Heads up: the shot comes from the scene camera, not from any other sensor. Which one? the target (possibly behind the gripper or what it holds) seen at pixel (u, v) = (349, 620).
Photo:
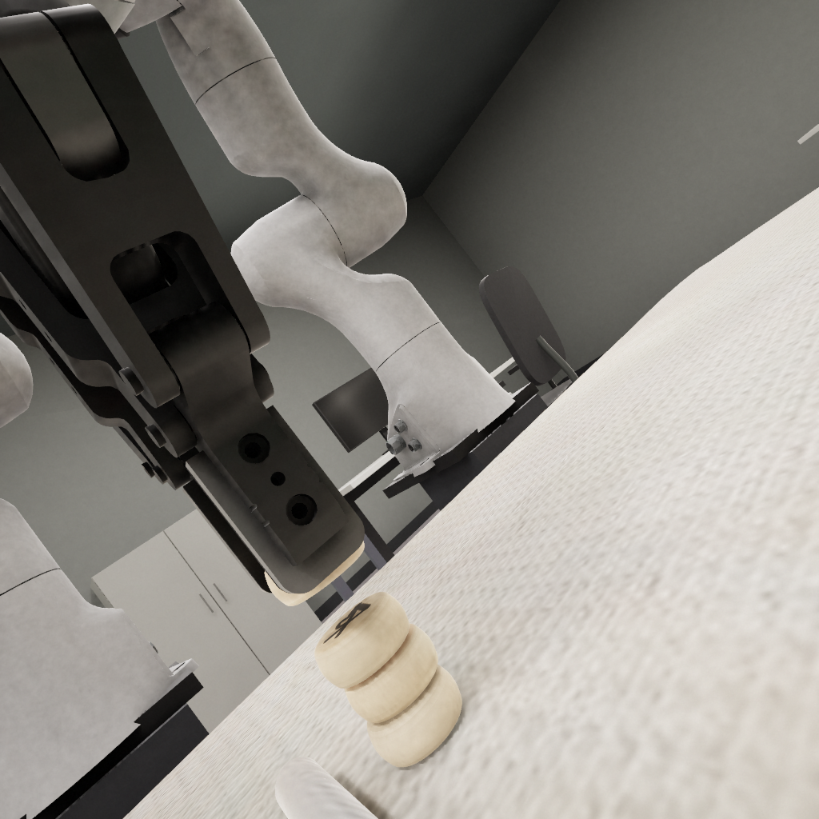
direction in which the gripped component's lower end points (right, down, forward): [0.59, 0.81, -0.02]
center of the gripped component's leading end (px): x=328, y=576
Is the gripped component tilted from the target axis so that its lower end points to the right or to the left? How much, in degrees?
1° left
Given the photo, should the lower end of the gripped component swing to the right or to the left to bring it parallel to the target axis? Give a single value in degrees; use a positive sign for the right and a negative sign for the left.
1
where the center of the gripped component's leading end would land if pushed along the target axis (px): x=359, y=617
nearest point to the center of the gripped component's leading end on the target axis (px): x=319, y=580
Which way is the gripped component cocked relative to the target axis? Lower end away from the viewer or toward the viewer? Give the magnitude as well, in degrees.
0°
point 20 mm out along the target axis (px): x=302, y=557
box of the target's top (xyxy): [312, 589, 385, 654]
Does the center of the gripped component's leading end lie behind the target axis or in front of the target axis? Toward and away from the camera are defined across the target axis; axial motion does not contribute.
in front
